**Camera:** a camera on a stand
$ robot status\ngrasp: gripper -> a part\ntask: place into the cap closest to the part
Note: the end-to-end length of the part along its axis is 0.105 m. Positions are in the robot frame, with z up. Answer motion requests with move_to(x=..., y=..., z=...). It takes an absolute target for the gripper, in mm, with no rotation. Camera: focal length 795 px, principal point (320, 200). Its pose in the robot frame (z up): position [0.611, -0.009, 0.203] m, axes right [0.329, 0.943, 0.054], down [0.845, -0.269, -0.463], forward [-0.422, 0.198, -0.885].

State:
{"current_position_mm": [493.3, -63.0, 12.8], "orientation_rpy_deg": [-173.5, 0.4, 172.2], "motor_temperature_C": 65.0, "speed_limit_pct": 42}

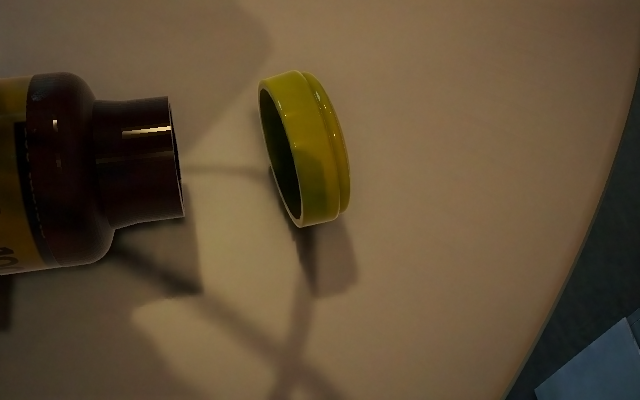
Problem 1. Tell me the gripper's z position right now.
12.8
